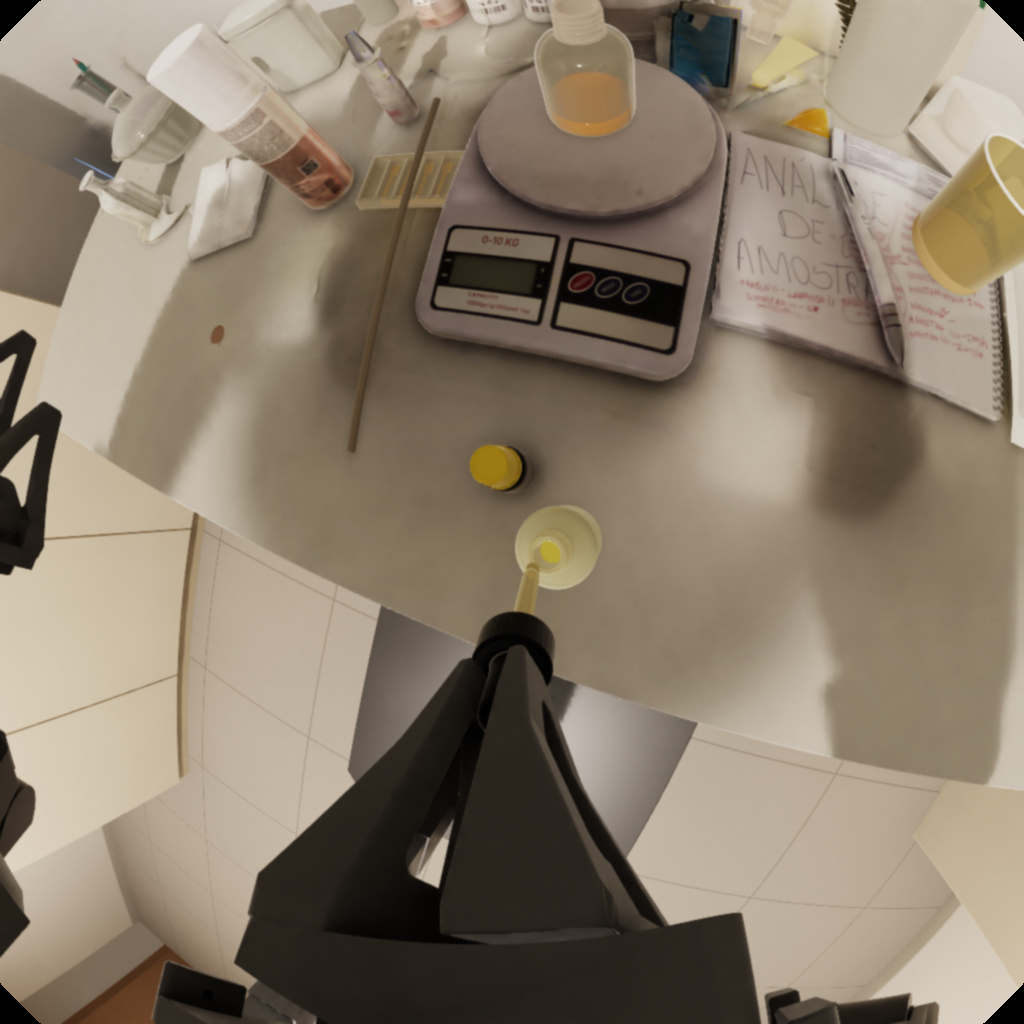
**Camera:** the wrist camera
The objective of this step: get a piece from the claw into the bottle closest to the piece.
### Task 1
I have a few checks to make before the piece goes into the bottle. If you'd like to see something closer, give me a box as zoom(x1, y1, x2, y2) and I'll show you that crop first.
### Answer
zoom(490, 500, 590, 600)
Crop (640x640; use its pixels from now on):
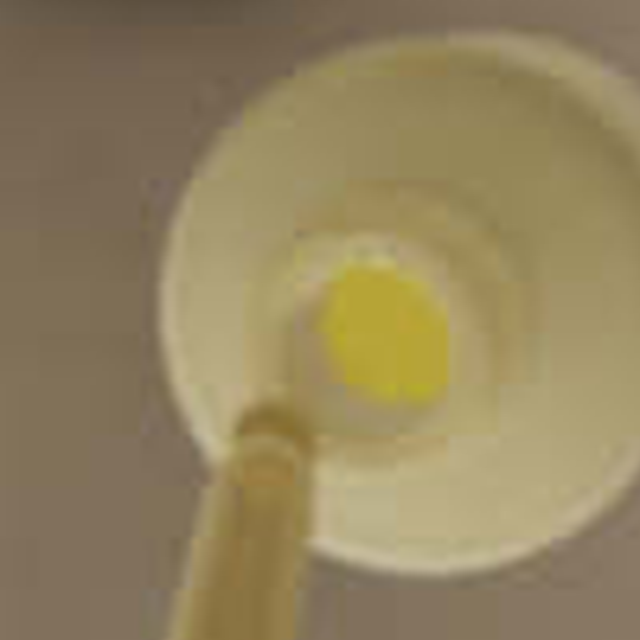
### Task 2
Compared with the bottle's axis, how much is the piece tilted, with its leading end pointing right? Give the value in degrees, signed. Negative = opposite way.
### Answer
-6
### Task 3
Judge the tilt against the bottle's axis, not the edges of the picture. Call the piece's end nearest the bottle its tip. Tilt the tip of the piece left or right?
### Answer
Right
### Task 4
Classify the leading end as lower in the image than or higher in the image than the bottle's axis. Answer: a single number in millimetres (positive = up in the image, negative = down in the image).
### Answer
-5
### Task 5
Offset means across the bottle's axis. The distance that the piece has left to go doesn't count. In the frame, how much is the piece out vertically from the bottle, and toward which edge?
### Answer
5 mm, toward the bottom edge
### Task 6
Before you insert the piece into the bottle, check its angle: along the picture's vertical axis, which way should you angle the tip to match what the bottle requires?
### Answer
Down
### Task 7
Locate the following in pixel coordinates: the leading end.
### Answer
[276, 426]
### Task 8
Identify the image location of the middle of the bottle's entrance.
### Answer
[365, 350]
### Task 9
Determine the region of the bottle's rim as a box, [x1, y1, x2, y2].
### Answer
[281, 264, 449, 434]
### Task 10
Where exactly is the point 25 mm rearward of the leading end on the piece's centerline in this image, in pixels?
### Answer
[241, 592]
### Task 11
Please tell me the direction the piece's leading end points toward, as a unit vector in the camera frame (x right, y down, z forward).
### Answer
[0.12, -0.28, 0.95]
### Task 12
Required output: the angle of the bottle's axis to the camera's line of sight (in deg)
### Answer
11°
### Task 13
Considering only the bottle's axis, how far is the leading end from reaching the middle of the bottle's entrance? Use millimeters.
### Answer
Can't tell exactly when looking along the axis: about 0 to 8 mm. A side view would settle it.
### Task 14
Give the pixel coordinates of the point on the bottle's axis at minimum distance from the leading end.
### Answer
[358, 355]
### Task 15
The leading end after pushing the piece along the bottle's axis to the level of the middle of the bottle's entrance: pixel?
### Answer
[284, 420]
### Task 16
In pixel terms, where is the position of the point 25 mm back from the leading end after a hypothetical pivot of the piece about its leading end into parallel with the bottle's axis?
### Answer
[193, 485]
